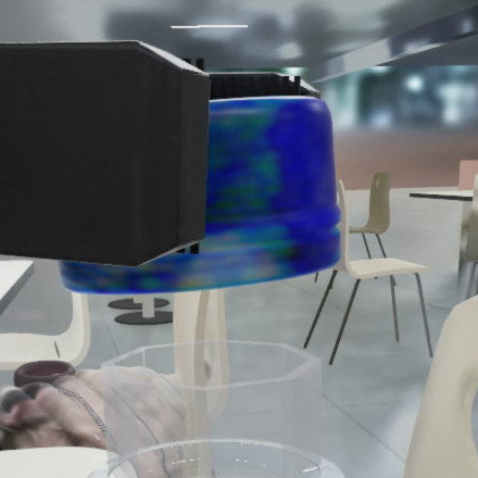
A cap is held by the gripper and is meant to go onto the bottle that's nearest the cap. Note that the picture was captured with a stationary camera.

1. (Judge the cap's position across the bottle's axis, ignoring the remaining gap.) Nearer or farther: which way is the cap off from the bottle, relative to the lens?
Nearer

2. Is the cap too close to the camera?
Yes.

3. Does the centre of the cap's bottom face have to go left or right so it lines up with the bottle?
right

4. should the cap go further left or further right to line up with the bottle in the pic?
further right

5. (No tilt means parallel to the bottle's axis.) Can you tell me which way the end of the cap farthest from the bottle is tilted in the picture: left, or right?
Left

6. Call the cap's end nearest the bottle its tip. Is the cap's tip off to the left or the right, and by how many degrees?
The right, 3°

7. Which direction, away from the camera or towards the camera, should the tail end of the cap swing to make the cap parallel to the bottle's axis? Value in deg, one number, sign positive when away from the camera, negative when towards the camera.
0

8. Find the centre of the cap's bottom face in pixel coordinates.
[200, 272]

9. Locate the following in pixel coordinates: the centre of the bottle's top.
[210, 361]

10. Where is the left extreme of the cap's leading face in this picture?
[62, 285]

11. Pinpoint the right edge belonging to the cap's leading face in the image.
[340, 259]

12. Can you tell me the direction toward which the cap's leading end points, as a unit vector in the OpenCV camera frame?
[0.09, 0.96, 0.26]

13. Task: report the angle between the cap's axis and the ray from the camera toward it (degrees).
83°

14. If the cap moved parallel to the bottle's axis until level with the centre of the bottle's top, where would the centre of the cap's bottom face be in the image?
[203, 366]
